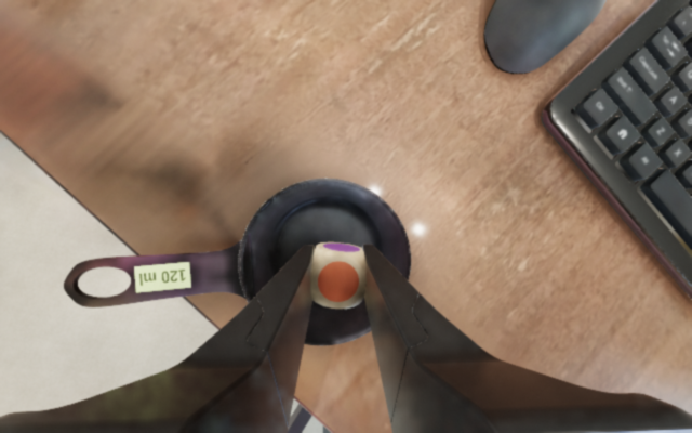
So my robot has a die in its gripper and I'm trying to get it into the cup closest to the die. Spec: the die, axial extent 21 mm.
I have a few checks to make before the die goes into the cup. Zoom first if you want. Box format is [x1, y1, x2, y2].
[100, 40, 460, 400]
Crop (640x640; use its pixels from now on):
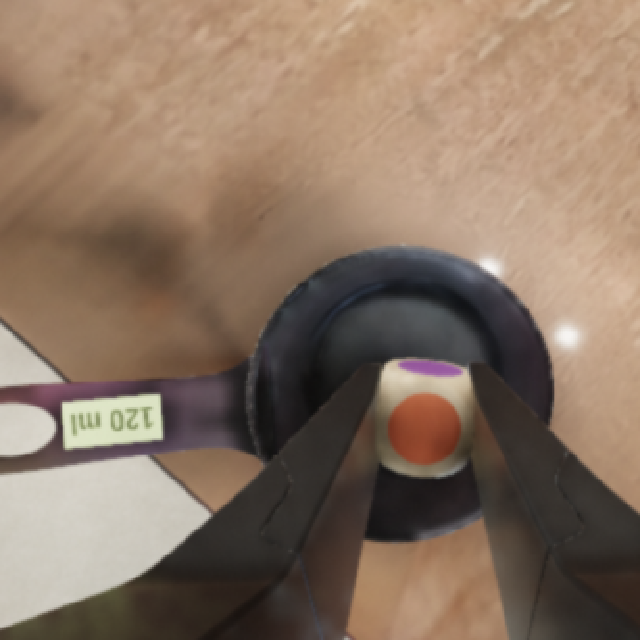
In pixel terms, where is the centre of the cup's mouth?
(405, 394)
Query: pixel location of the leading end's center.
(425, 400)
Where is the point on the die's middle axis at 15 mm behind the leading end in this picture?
(425, 419)
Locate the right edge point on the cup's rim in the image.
(548, 391)
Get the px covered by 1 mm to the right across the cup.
3.7
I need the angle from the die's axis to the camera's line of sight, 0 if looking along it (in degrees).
15.9
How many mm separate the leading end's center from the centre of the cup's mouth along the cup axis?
Can't tell exactly when looking along the axis: probably 0 to 12 mm. A side view would settle it.
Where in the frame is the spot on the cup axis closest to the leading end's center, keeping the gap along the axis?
(405, 400)
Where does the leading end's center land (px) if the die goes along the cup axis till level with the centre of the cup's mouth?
(423, 393)
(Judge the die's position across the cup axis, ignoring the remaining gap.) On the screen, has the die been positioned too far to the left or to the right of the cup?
It has been positioned too far to the right.
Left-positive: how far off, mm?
-5 mm
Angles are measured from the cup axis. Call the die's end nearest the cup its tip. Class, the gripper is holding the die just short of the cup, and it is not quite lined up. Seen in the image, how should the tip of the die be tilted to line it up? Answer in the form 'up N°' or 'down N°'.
down 4.5°
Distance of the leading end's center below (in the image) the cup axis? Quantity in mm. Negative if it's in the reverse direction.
0
